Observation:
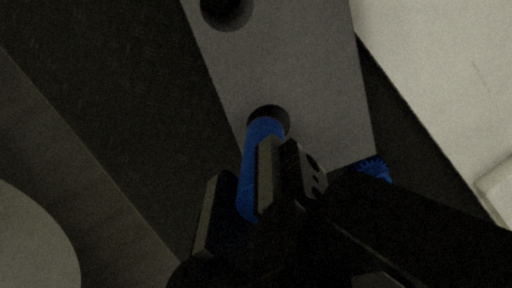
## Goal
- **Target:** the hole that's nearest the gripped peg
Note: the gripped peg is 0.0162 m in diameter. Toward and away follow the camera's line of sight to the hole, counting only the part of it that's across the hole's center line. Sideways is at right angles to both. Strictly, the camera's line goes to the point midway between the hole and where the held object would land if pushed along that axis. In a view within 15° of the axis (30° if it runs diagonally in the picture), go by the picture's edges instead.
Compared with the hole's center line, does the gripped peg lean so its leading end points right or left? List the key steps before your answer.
Leading end at [265, 133]
10 mm back along its center line: [264, 144]
If it were straight, that would be at [270, 144]
The difference has a component of 5.3 px left
At about 2.49 px/mm, that's 5.3 / 2.49 = 2.1 mm
Its tail end leans asin(2.1 / 10) = 12° that way, so its leading end points right
Final answer: right

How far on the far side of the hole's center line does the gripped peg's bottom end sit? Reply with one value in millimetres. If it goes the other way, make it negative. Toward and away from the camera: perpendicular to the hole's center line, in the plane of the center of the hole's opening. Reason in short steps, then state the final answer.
Leading end at [265, 133], hole at [268, 125]
Gap along the axis ≈ 10.3 mm
Pushed straight in, it lands at [260, 122]
Its miss has a component of 5.9 px to the near side
Scale that way ≈ 1.97 px/mm
Offset = 5.9 / 1.97 = 3.0 mm
Final answer: -3.0

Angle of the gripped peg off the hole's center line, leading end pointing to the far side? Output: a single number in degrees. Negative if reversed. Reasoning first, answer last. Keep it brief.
Leading end at [265, 133]
10 mm back along its center line: [264, 144]
If it were straight, that would be at [270, 144]
The difference has a component of 2.0 px to the near side
At about 2.13 px/mm, that's 2.0 / 2.13 = 0.9 mm
Its tail end leans asin(0.9 / 10) = 5° that way, so its leading end points to the far side
Final answer: 5

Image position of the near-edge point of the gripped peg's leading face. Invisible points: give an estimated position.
[258, 116]

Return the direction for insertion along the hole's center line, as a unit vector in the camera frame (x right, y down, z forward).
[-0.18, -0.48, 0.86]

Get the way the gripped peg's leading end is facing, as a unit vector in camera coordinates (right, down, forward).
[0.05, -0.48, 0.87]
